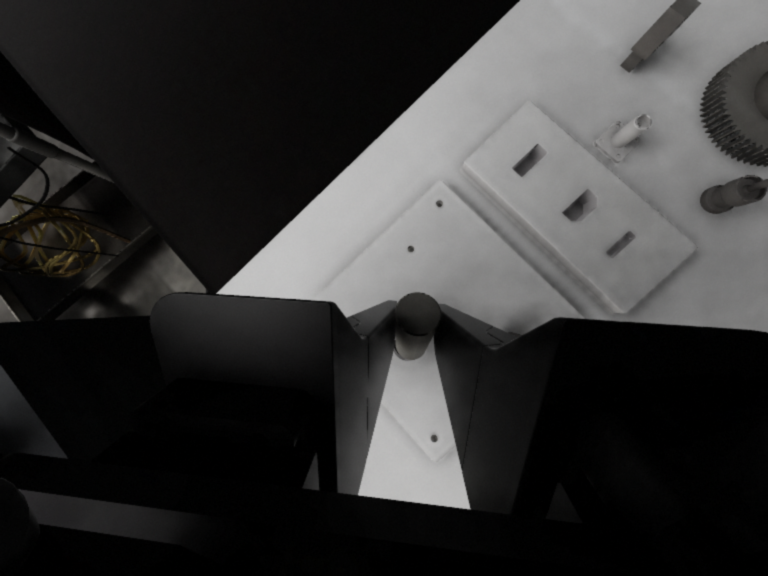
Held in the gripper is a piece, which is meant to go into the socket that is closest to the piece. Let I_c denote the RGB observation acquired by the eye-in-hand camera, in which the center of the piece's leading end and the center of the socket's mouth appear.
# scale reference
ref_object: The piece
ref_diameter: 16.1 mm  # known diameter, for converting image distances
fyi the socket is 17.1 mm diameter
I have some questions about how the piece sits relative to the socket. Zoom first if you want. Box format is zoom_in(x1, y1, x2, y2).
zoom_in(360, 290, 500, 430)
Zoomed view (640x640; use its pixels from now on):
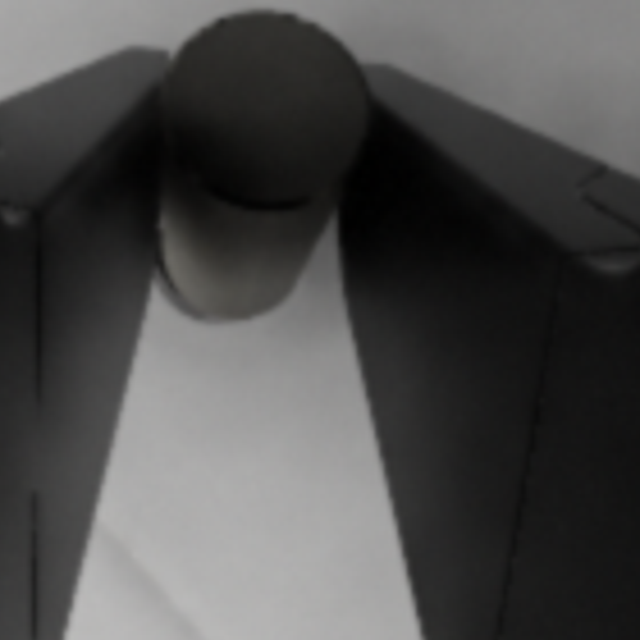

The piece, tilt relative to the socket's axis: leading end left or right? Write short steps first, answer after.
Leading end at (233, 248)
30 mm back along its center line: (249, 175)
If it were straight, that would be at (237, 302)
The difference has a component of 13.5 px right
At about 11.25 px/mm, that's 13.5 / 11.25 = 1.2 mm
Its back end leans asin(1.2 / 30) = 2° that way, so its leading end points left
So: Left

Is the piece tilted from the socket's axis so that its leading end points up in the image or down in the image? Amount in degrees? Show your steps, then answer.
Leading end at (233, 248)
30 mm back along its center line: (249, 175)
If it were straight, that would be at (237, 302)
The difference has a component of 124.0 px up in the image
At about 11.3 px/mm, that's 124.0 / 11.3 = 11.0 mm
Its back end leans asin(11.0 / 30) = 22° that way, so its leading end points down in the image
So: 22° down
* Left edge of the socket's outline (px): (148, 249)
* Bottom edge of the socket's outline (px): (221, 324)
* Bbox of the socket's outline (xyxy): [149, 178, 293, 323]
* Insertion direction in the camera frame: [0.09, 0.06, 0.99]
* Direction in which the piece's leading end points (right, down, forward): [0.05, 0.42, 0.91]
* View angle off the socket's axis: 9°
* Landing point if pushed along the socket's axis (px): (232, 238)
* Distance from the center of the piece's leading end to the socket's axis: 2.1 mm
